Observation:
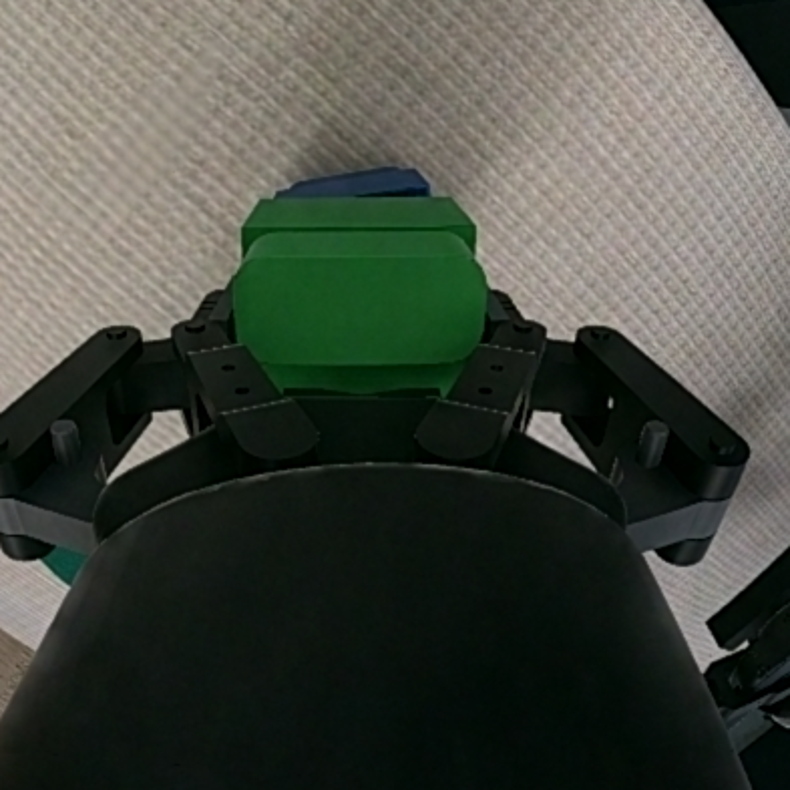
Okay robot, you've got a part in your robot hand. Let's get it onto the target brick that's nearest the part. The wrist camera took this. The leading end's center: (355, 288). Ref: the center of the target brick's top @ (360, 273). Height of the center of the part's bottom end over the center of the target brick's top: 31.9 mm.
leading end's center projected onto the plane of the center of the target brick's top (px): (352, 258)
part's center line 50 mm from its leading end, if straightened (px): (363, 358)
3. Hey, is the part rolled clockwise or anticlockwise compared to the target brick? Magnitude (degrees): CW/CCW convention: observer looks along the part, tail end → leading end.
clockwise, 8.7 deg
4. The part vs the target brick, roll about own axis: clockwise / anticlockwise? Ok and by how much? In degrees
clockwise, 8.7 deg
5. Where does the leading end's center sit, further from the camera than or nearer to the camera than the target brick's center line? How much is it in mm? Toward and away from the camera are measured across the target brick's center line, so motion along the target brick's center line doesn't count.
nearer, 6 mm
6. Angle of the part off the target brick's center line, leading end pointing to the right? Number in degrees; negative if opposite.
1.3
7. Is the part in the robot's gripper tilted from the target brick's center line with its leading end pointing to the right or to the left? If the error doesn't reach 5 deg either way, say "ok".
ok
